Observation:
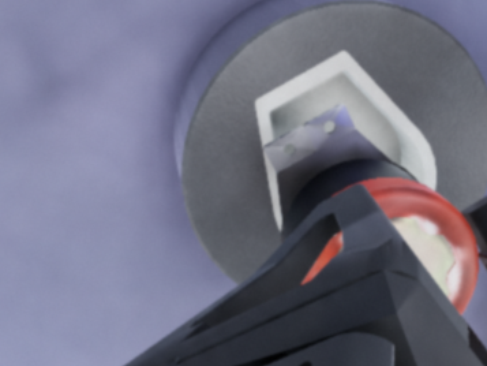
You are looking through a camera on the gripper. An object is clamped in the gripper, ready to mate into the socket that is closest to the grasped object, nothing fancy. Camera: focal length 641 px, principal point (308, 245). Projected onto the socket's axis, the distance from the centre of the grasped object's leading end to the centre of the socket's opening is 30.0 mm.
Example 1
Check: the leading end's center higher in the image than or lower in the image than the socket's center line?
Lower
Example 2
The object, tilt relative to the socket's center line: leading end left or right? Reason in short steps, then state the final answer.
Leading end at (347, 212)
10 mm back along its center line: (355, 222)
If it were straight, that would be at (356, 225)
The difference has a component of 1.9 px left
At about 3.08 px/mm, that's 1.9 / 3.08 = 0.6 mm
Its rear end leans asin(0.6 / 10) = 3° that way, so its leading end points right
Final answer: Right
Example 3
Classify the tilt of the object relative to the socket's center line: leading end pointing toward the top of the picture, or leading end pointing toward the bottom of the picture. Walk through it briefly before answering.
Leading end at (347, 212)
10 mm back along its center line: (355, 222)
If it were straight, that would be at (356, 225)
The difference has a component of 2.7 px toward the top of the picture
At about 2.89 px/mm, that's 2.7 / 2.89 = 0.9 mm
Its rear end leans asin(0.9 / 10) = 5° that way, so its leading end points toward the bottom of the picture
Final answer: Down
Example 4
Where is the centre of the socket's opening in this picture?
(347, 172)
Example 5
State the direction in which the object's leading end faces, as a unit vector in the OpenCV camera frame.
[-0.18, -0.38, 0.91]
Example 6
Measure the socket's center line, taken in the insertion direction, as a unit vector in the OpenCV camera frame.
[-0.24, -0.46, 0.86]
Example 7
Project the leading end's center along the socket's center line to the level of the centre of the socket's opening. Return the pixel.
(323, 178)
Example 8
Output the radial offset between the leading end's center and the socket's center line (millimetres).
9.2
